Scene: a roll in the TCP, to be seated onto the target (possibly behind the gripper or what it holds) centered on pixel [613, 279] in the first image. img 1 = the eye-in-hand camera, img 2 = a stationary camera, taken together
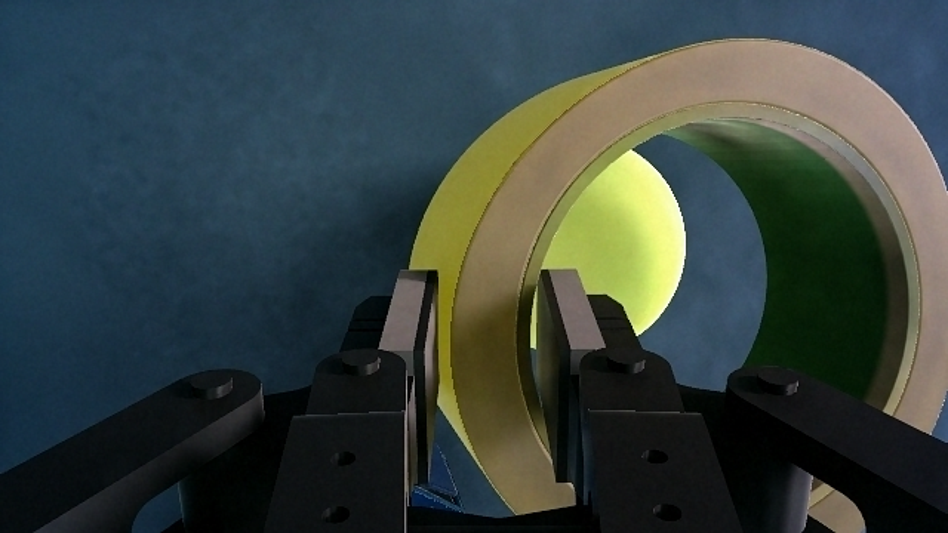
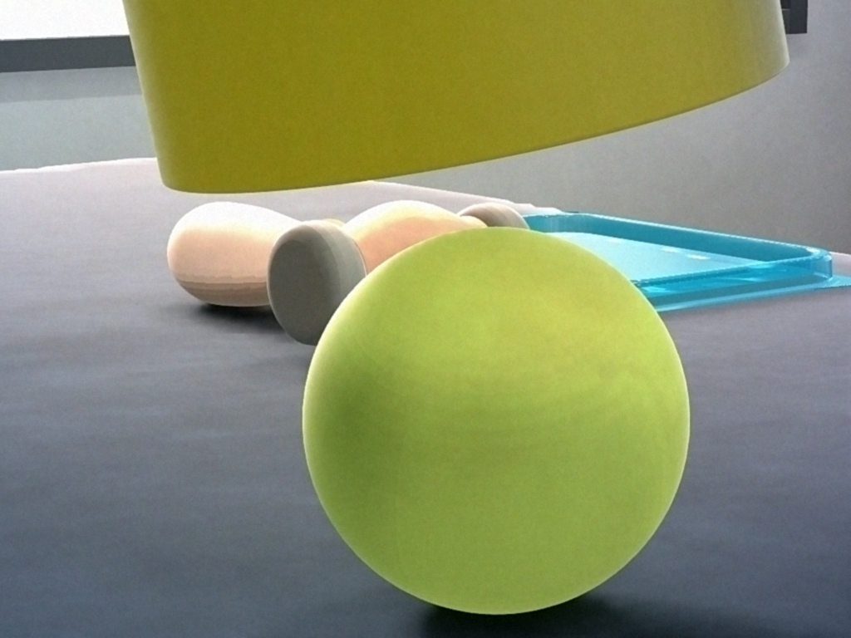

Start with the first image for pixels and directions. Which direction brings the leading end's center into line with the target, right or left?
right

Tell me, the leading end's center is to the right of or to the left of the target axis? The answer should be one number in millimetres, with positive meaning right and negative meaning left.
-5.2

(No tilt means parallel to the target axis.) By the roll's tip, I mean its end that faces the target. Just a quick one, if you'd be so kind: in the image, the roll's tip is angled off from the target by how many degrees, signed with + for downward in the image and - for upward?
+11°

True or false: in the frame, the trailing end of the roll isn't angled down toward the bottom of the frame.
True

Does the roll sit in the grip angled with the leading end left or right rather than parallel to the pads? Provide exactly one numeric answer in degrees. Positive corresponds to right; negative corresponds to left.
-13

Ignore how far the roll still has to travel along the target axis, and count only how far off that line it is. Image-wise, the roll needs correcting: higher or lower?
Lower
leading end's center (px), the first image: (623, 287)
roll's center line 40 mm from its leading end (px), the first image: (705, 316)
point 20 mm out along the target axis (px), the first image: (645, 306)
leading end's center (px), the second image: (472, 121)
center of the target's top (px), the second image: (496, 231)
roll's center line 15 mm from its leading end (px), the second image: (455, 30)
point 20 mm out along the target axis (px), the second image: (496, 110)
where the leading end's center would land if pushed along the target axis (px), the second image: (472, 235)
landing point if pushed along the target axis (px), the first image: (595, 264)

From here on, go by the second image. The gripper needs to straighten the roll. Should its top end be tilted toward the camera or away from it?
away

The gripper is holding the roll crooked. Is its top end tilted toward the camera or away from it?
toward
